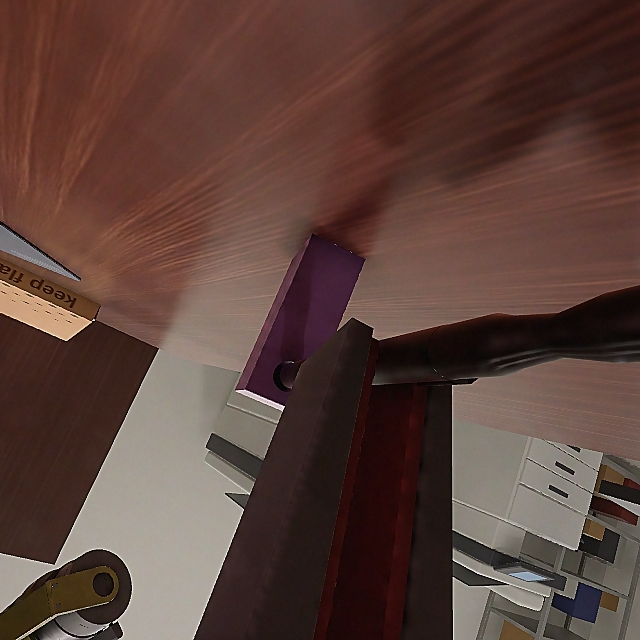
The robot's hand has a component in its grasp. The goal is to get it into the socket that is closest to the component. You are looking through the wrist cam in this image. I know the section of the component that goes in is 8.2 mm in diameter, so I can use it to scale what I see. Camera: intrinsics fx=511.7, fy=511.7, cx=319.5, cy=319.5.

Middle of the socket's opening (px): x=288, y=376
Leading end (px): x=291, y=375
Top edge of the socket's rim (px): x=288, y=360
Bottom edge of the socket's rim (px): x=288, y=392
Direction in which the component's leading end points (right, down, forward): [-0.34, 0.15, 0.93]

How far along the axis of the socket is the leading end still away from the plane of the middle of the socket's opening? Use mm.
Hard to tell when looking along the axis: roughly 0 to 17 mm. A side view would help.
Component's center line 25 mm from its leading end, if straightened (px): x=309, y=372
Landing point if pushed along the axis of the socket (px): x=289, y=376

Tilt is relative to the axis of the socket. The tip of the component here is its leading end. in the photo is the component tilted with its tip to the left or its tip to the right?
left

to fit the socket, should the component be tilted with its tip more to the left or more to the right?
right

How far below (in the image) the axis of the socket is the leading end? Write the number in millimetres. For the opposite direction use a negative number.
-0.1

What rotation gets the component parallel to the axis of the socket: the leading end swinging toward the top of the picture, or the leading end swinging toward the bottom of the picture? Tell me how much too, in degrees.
0 degrees
